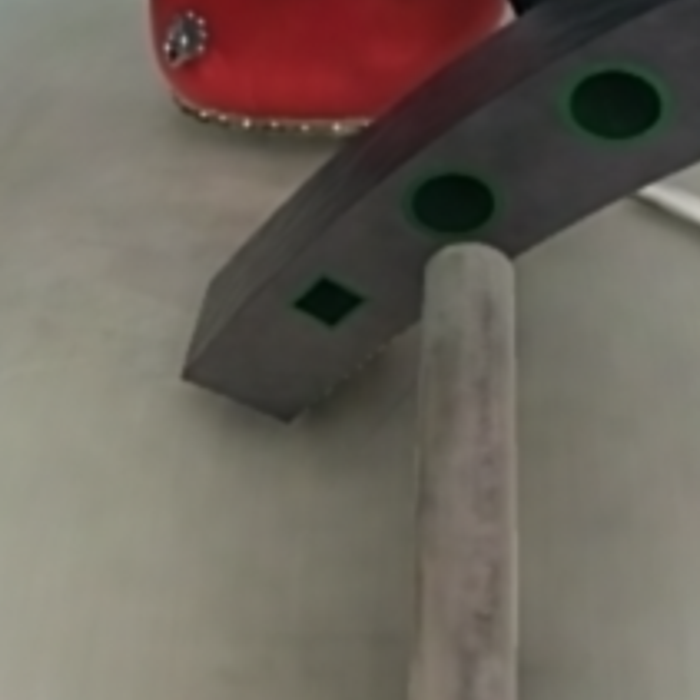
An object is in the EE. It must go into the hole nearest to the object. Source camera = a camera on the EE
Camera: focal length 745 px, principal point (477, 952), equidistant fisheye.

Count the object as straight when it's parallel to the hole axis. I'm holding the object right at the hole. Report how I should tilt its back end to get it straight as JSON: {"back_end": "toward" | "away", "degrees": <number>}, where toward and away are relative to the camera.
{"back_end": "toward", "degrees": 10}
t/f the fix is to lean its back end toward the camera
true
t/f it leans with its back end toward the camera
false
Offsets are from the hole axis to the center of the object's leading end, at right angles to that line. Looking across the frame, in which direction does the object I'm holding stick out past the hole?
To the right.
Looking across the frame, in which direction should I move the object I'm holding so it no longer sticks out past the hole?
To the left.
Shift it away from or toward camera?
Away
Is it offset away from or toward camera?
Toward
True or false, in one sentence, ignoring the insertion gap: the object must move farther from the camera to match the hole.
True, it must move farther from the camera.
